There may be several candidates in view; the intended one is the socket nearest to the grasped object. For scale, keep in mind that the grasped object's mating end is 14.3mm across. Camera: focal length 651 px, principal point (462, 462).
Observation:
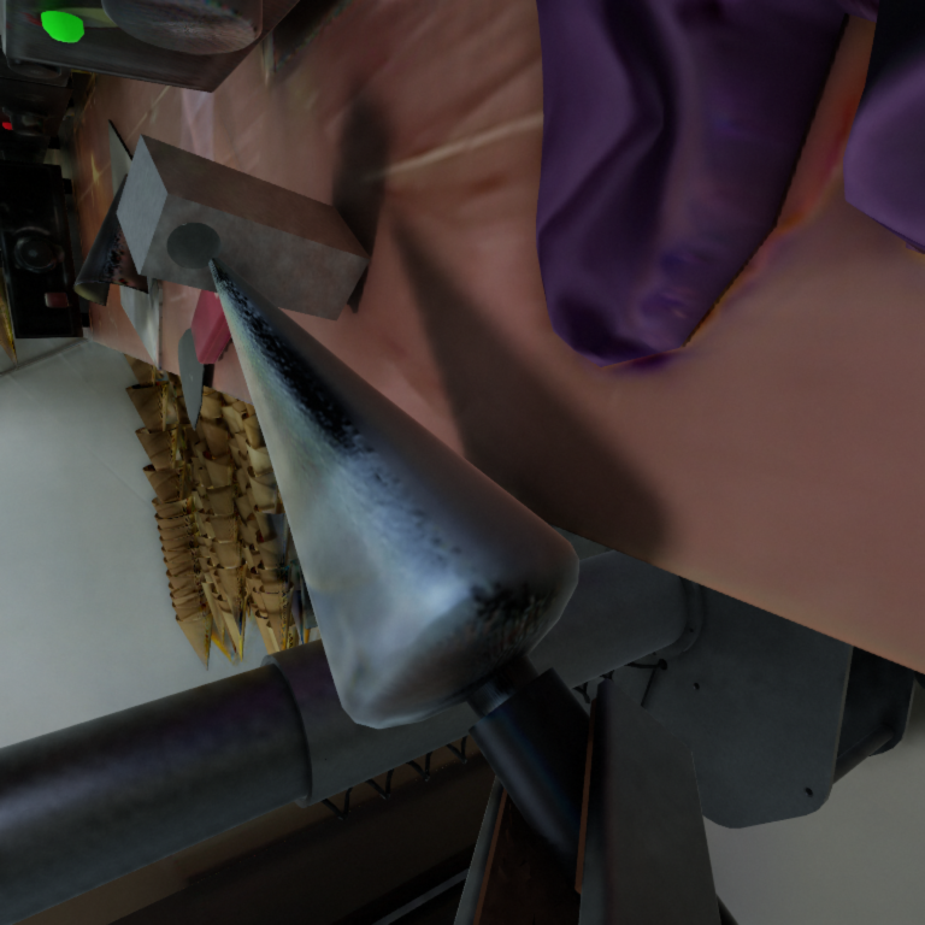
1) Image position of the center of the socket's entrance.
(194, 246)

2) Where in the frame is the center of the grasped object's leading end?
(212, 258)

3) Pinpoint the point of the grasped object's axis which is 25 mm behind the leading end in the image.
(248, 311)

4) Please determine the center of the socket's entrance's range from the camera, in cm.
23.1 cm

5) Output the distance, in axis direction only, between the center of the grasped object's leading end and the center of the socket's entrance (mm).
2.9

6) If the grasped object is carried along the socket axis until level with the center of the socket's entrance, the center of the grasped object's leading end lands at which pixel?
(209, 253)

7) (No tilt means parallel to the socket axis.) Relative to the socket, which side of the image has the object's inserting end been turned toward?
Left

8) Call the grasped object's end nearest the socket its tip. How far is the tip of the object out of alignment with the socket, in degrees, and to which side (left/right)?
7 degrees, left

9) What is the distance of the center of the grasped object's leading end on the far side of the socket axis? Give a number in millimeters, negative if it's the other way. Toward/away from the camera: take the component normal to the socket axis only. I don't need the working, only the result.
4.0

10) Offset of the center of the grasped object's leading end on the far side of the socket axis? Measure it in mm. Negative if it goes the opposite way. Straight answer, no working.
4.0

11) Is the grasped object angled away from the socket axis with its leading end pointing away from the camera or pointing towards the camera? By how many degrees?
10 degrees towards
